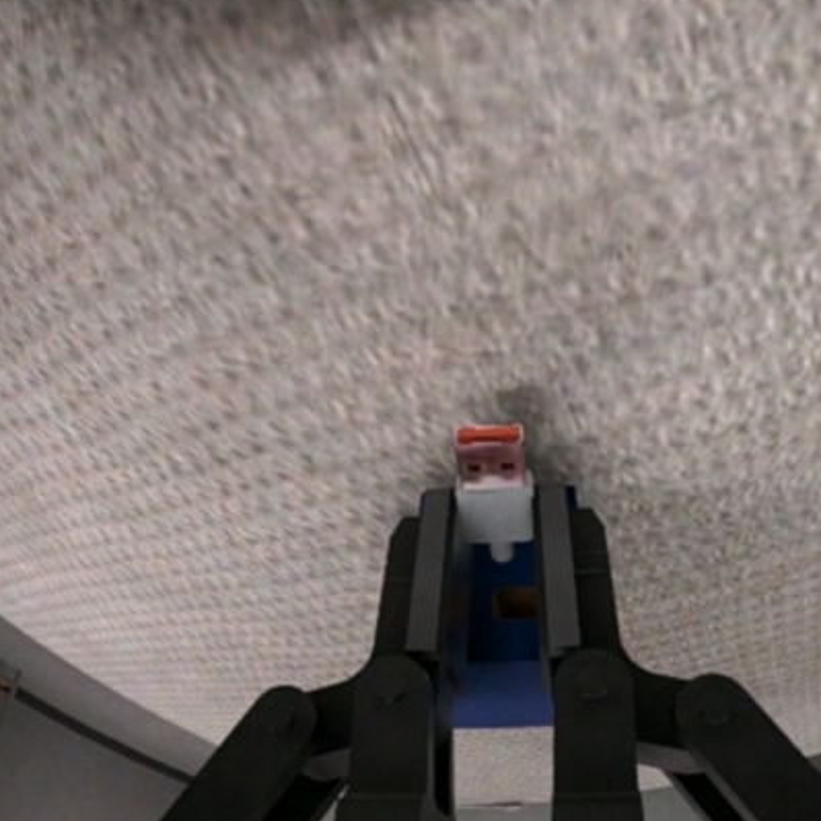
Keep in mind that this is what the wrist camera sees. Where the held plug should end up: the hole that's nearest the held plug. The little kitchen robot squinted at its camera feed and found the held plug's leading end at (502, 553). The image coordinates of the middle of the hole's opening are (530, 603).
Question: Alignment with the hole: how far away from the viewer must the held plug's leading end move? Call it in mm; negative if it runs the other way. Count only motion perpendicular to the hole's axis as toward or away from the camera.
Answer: -9.4

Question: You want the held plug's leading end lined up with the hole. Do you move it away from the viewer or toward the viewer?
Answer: toward

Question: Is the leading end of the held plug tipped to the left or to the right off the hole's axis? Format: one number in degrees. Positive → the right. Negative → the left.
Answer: 1

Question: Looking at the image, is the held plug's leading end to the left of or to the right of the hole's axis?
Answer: left

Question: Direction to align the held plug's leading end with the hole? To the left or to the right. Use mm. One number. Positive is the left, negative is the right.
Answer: -5.5
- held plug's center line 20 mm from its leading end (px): (495, 496)
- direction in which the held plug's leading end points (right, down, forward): [0.06, 0.70, 0.71]
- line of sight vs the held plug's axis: 35°
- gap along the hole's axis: 6.6 mm
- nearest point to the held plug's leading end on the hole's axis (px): (530, 588)
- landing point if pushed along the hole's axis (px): (504, 569)
